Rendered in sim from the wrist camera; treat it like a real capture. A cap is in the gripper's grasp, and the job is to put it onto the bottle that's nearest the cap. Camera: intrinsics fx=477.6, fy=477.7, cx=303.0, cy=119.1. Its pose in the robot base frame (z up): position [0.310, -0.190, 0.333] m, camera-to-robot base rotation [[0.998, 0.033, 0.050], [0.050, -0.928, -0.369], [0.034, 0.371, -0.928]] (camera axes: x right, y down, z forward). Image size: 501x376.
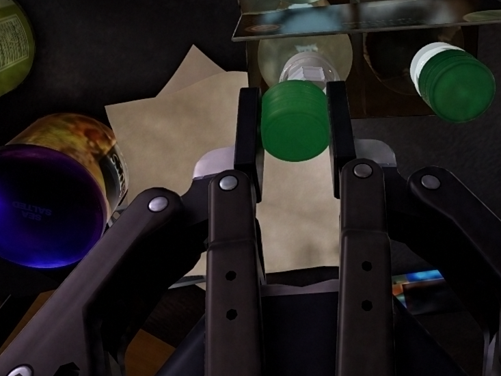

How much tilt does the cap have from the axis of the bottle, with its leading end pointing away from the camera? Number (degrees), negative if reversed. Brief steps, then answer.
Leading end at (294, 105)
10 mm back along its center line: (295, 122)
If it were straight, that would be at (294, 115)
The difference has a component of 7.8 px farther from the camera
At about 2.65 px/mm, that's 7.8 / 2.65 = 2.9 mm
Its tail end leans asin(2.9 / 10) = 17° that way, so its leading end points closer to the camera
Answer: -17
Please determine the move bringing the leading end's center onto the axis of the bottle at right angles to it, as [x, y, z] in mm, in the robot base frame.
[6.6, 0.7, 0.0]
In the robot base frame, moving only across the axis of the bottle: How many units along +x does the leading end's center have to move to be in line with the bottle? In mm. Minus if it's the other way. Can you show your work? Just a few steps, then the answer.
Move right ≈ 6.7 mm, along [0.99, 0.14, 0.00]
Move farther from the camera ≈ 0.2 mm, along [0.14, -0.99, 0.00]
x: 6.7 × 0.99 + 0.2 × 0.14 = 6.7 mm
Answer: +6.7
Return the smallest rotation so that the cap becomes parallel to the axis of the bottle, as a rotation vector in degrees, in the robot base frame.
[-17, -1, 0]
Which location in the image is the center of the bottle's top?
(312, 101)
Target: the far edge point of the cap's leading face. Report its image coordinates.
(297, 131)
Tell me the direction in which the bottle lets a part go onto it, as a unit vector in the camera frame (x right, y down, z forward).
[-0.03, -0.37, 0.93]
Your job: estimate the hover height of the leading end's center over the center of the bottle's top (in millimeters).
3.6
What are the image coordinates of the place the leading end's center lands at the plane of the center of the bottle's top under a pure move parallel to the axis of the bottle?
(294, 102)
